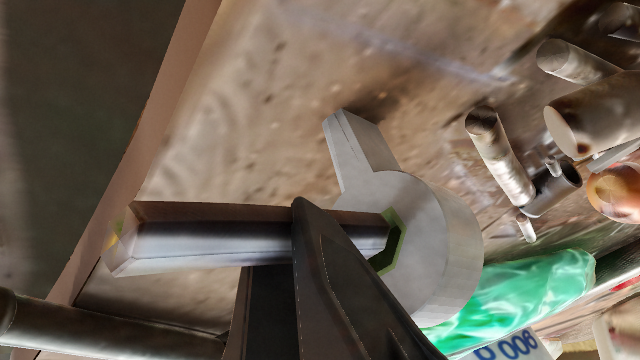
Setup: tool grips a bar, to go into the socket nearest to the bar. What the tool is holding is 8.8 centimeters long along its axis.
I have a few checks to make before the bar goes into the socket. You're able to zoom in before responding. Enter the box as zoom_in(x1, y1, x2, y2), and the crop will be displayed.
zoom_in(240, 140, 440, 340)
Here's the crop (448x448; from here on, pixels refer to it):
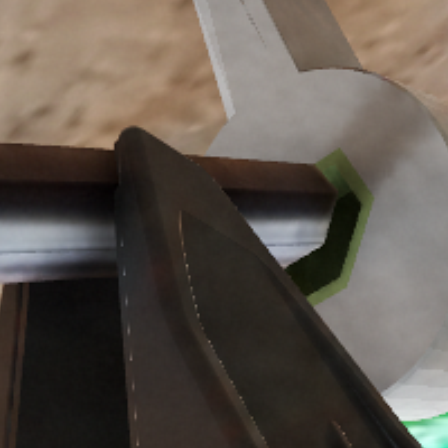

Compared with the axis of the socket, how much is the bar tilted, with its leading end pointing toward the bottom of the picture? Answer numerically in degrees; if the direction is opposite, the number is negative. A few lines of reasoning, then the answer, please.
Leading end at [303, 216]
50 mm back along its center line: [53, 219]
If it were straight, that would be at [27, 152]
The difference has a component of 58.8 px toward the bottom of the picture
At about 9.63 px/mm, that's 58.8 / 9.63 = 6.1 mm
Its rear end leans asin(6.1 / 50) = 7° that way, so its leading end points toward the top of the picture
So: -7

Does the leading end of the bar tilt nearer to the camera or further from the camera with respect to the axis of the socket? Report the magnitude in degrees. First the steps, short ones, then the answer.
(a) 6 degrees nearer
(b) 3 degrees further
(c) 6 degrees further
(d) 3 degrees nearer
If it were straight, the bar would be seen about 37° from end-on
It's seen about 31° from end-on
Its rear end leans 37 - 31 = 6° nearer to the camera, so its leading end points further from the camera
So: c

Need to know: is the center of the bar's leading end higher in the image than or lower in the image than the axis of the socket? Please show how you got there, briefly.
Leading end at [303, 216], socket at [310, 236]
Gap along the axis ≈ 2.2 mm
Pushed straight in, it lands at [313, 218]
Its miss has a component of 18.1 px toward the top of the picture
Scale that way ≈ 7.42 px/mm
Offset = 18.1 / 7.42 = 2.4 mm
So: higher

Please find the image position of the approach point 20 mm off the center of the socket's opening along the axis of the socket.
[216, 216]

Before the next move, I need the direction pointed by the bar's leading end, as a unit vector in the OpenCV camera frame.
[0.59, 0.07, 0.80]

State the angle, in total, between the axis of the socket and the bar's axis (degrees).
10 degrees
